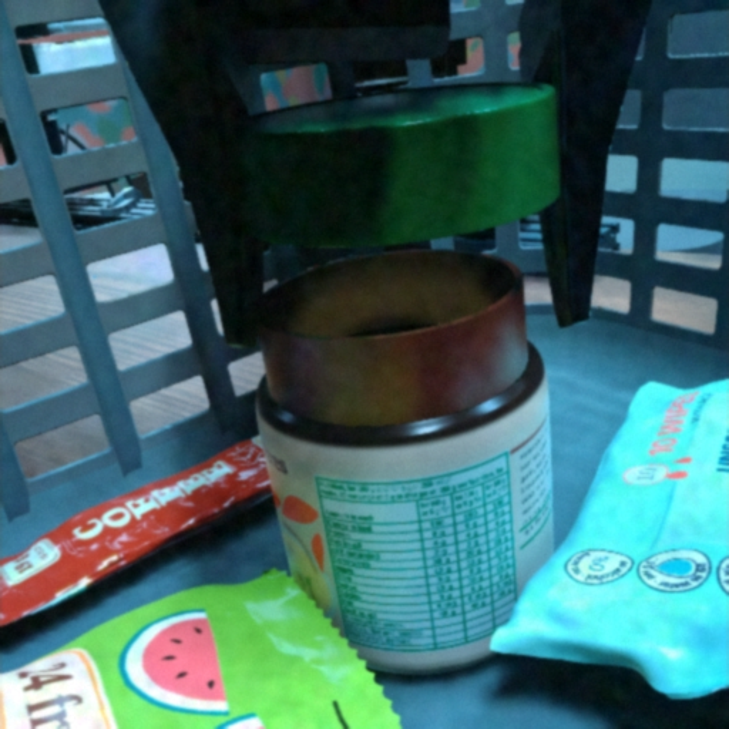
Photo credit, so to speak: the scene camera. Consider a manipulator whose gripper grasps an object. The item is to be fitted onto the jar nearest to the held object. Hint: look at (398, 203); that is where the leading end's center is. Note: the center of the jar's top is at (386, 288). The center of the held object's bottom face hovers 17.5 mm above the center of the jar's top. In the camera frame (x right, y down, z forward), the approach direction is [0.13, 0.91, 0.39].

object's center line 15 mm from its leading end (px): (391, 131)
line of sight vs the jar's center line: 72.0°
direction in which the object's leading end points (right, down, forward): [0.12, 0.91, 0.39]
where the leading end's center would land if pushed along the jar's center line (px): (407, 281)
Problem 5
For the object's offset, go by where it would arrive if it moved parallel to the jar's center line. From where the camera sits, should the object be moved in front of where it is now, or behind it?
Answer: in front
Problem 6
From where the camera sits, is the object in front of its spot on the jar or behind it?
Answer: behind
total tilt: 0.9°
